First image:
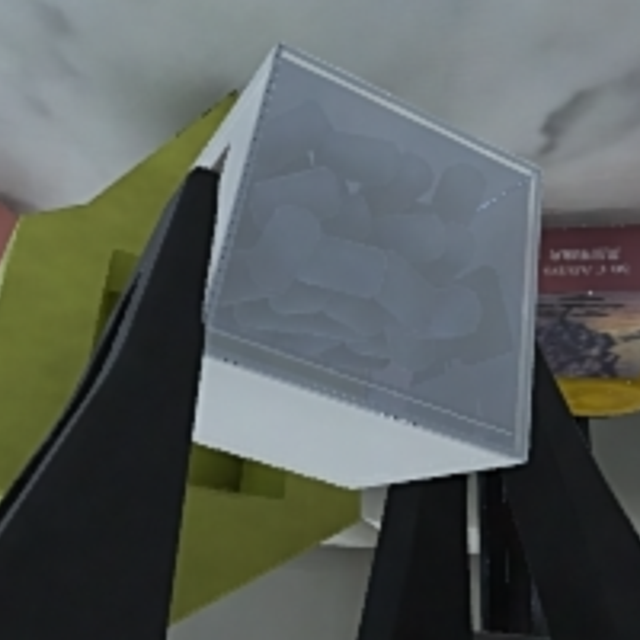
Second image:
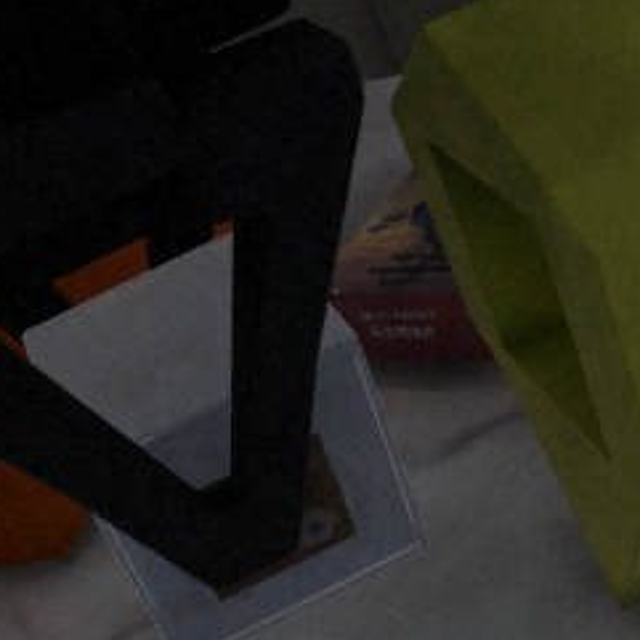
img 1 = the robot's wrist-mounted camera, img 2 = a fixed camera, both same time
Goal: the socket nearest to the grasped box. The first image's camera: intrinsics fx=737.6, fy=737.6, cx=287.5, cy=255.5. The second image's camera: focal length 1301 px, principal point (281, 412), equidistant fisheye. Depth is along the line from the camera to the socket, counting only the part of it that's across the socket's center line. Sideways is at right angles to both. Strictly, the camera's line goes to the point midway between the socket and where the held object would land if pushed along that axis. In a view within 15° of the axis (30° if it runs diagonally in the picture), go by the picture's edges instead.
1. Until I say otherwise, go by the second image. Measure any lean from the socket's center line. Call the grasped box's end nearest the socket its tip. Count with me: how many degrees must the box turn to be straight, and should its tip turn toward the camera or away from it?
4 degrees, toward the camera.
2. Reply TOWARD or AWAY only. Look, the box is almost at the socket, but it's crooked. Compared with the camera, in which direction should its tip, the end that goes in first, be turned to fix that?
TOWARD
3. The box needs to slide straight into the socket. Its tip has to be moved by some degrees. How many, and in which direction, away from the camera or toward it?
4 degrees, toward the camera.
